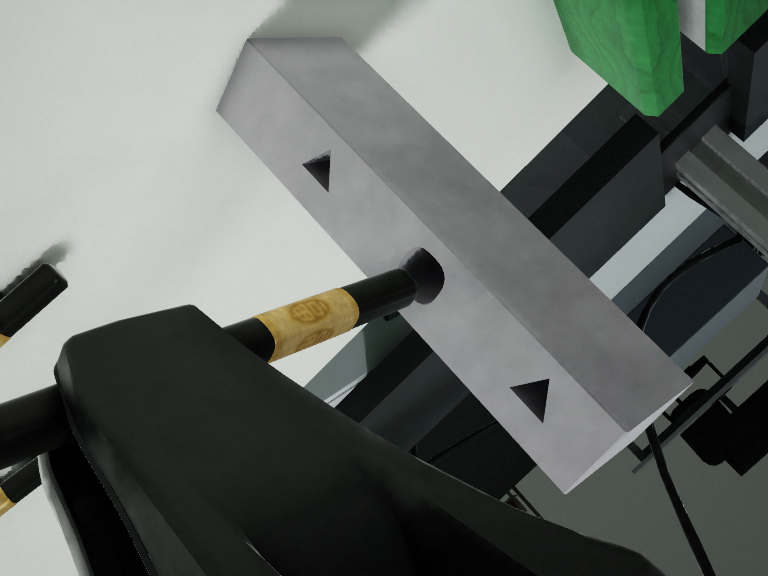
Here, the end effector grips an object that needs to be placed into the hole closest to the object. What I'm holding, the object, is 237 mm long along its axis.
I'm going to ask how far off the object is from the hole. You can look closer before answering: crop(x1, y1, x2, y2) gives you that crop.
crop(240, 180, 480, 420)
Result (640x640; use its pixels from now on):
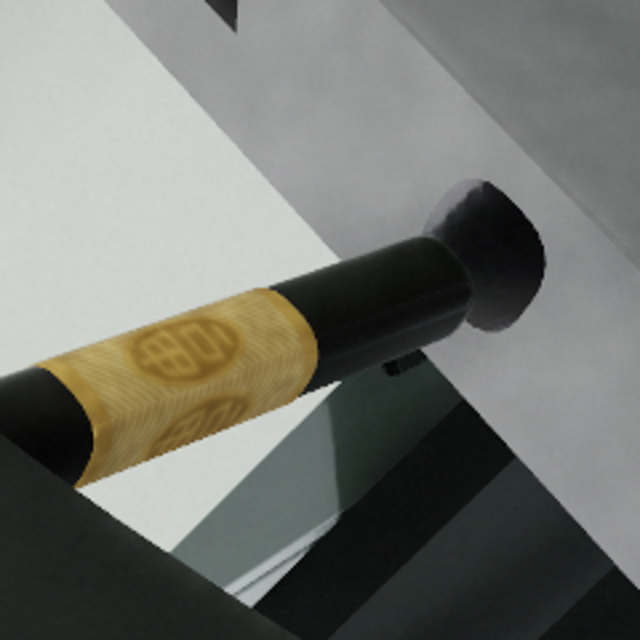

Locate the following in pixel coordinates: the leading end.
(437, 284)

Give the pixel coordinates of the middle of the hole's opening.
(481, 255)

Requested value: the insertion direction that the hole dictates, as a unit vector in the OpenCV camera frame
[0.63, -0.21, 0.75]

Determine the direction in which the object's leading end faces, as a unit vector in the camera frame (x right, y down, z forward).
[0.62, -0.22, 0.75]

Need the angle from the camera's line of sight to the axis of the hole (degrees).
39.2°

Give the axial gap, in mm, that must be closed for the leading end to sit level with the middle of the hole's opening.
9 mm

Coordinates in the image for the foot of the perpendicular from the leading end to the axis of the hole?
(406, 281)

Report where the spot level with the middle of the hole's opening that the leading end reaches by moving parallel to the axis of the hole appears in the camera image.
(512, 258)

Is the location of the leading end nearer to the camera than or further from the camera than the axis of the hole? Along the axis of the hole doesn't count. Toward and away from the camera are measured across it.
nearer

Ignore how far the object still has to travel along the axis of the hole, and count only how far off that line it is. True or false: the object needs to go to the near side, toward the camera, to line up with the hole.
False

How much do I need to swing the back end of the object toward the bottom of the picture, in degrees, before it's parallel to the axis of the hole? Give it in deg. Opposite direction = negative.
-0.8

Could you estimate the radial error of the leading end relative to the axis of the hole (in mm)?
3 mm
